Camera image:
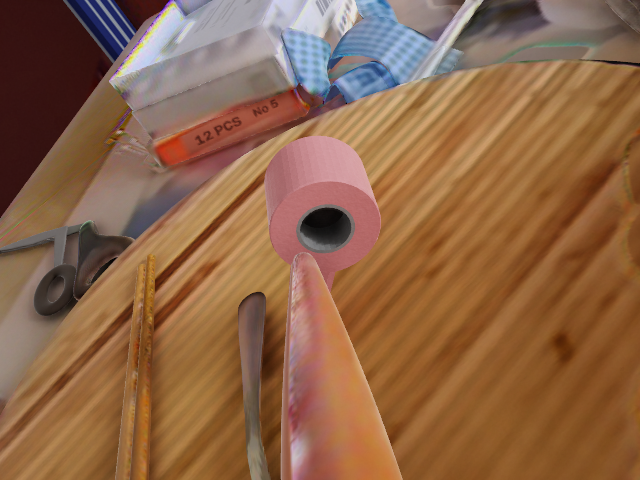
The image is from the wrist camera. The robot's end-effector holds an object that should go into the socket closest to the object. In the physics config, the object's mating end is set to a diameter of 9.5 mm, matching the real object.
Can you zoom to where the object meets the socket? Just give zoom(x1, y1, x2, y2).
zoom(190, 130, 390, 330)
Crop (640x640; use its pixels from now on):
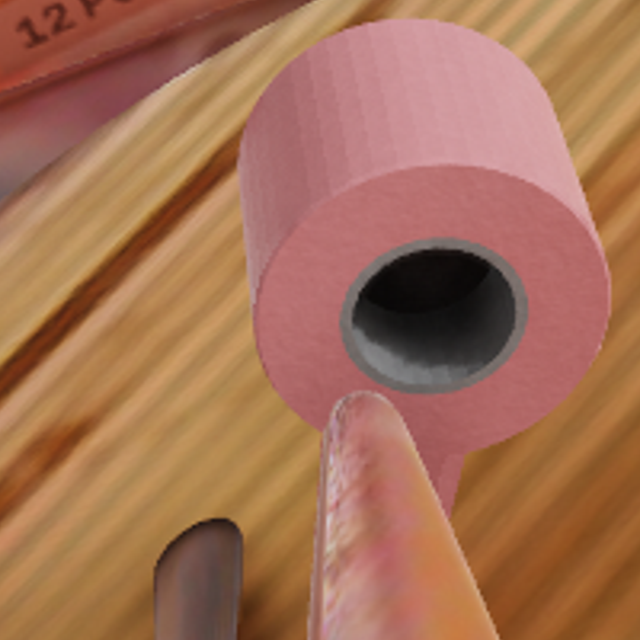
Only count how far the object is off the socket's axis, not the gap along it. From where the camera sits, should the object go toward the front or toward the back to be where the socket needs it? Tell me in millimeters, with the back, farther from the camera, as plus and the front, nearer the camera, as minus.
-1 mm
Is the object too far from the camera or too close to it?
Too far from the camera, by 1 mm.
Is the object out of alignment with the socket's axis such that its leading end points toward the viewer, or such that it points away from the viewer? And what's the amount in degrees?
away, 0.5°
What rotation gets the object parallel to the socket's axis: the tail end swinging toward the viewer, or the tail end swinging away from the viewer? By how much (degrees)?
away, 0.5°
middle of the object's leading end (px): [360, 407]
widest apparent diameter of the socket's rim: 166 px
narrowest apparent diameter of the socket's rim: 135 px
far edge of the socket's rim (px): [446, 383]
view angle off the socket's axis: 35.1°
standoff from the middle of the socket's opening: 10 mm
